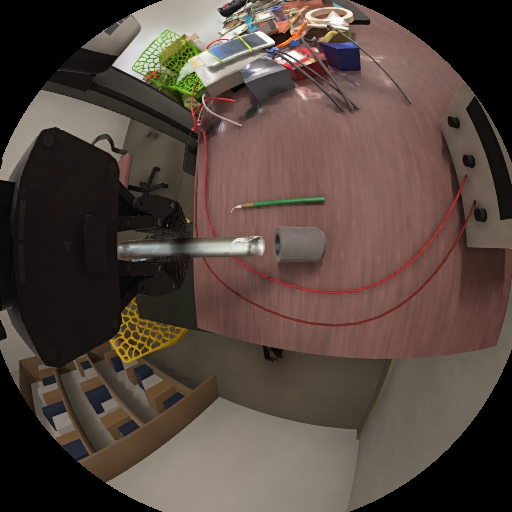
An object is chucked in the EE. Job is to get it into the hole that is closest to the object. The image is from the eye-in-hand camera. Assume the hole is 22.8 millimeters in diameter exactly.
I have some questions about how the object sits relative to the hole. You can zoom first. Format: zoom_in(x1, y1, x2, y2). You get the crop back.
zoom_in(190, 180, 320, 310)
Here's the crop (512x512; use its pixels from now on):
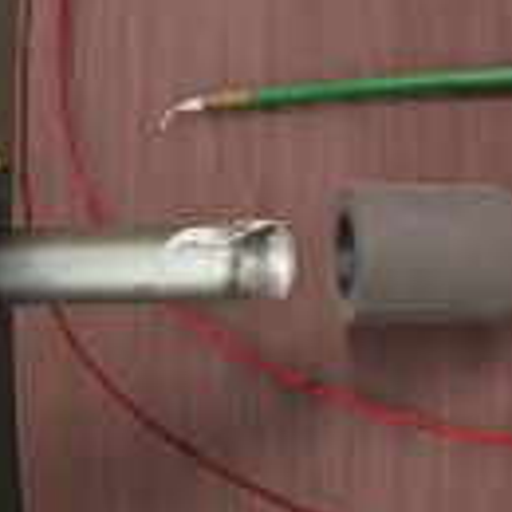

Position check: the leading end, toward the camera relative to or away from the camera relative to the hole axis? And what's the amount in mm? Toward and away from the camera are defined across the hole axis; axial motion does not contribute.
Hard to tell from this view: probably between 14.0 mm toward and 6.0 mm away. I'd look again from closer, or from another side.
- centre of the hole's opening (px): (344, 253)
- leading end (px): (289, 261)
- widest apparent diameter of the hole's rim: 77 px
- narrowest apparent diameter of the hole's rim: 18 px
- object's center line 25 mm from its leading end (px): (198, 262)
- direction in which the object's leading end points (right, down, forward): [0.99, -0.02, 0.14]
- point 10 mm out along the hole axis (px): (311, 253)
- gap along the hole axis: 18.1 mm
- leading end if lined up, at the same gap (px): (283, 254)
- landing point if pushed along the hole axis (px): (353, 260)
